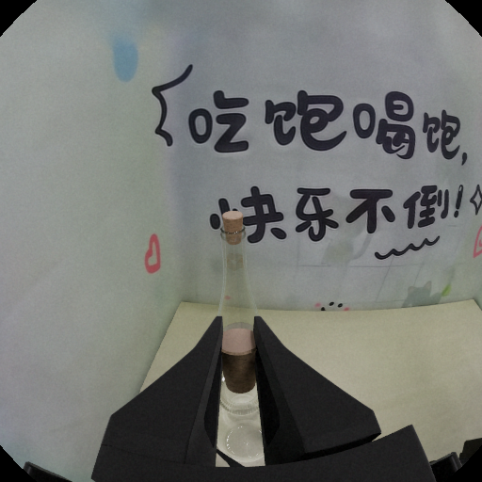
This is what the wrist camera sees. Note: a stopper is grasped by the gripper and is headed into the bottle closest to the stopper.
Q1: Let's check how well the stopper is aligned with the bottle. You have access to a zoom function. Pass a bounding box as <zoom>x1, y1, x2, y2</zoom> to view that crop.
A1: <zoom>170, 320, 290, 440</zoom>
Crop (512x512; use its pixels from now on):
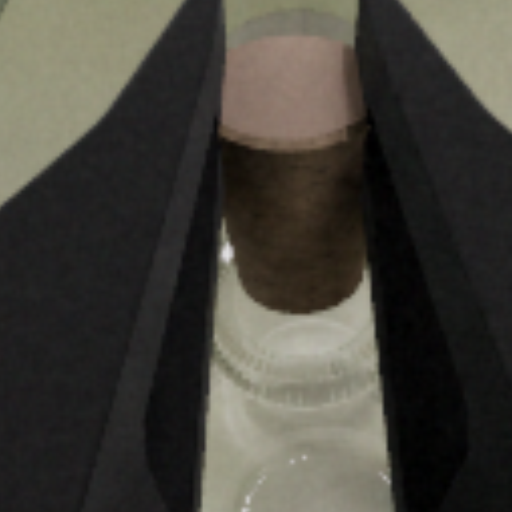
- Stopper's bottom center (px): x=301, y=273
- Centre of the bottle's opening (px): x=302, y=286
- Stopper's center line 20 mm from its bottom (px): x=295, y=168
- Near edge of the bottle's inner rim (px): x=309, y=356
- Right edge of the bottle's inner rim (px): x=382, y=278
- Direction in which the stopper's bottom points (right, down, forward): [0.03, 0.98, 0.18]
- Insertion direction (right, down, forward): [0.03, 0.87, 0.50]
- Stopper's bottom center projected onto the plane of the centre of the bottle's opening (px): x=302, y=288
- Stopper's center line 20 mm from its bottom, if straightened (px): x=295, y=211
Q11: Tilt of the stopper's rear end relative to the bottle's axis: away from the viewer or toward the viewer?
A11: Away
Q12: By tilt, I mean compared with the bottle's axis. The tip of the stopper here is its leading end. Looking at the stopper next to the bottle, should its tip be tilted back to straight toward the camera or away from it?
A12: Its tip should be tilted back away from the camera.
